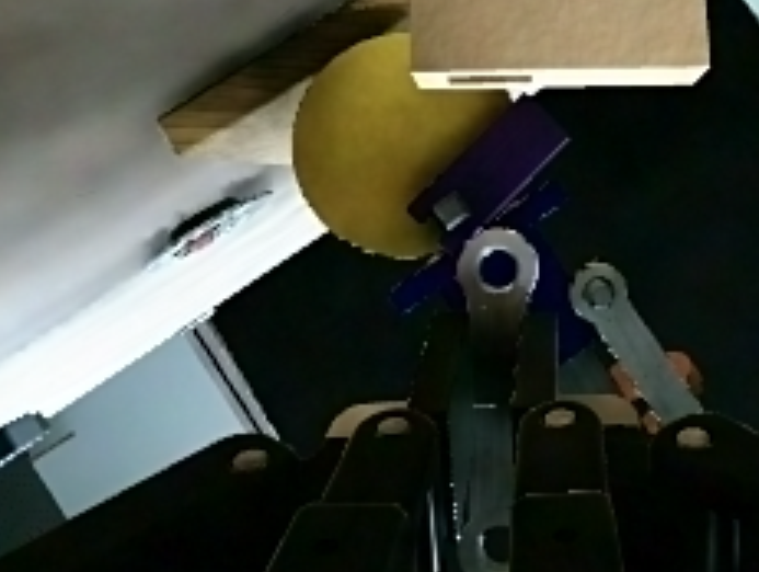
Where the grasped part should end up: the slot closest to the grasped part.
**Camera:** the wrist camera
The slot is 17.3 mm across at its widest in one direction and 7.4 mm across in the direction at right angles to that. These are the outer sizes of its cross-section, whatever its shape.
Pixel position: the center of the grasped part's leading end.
[498, 228]
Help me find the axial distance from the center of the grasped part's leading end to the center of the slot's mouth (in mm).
30
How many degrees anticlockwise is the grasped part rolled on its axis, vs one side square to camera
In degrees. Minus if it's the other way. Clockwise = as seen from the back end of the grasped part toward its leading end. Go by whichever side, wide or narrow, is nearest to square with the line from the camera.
5
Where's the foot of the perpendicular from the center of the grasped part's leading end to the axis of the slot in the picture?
[490, 227]
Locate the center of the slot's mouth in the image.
[489, 80]
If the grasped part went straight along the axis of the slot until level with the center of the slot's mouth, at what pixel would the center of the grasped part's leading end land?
[496, 84]
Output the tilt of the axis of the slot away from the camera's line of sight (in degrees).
76
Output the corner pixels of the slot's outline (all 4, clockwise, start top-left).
[445, 76], [531, 74], [530, 83], [448, 84]
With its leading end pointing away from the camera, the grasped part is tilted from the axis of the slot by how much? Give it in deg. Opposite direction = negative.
-2
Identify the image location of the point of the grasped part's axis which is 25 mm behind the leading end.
[499, 356]
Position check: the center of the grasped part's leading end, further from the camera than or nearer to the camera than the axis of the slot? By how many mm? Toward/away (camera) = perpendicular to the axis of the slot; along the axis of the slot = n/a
Unclear from this view: probably between 1 mm nearer and 12 mm further. I'd look again from closer, or from another side.
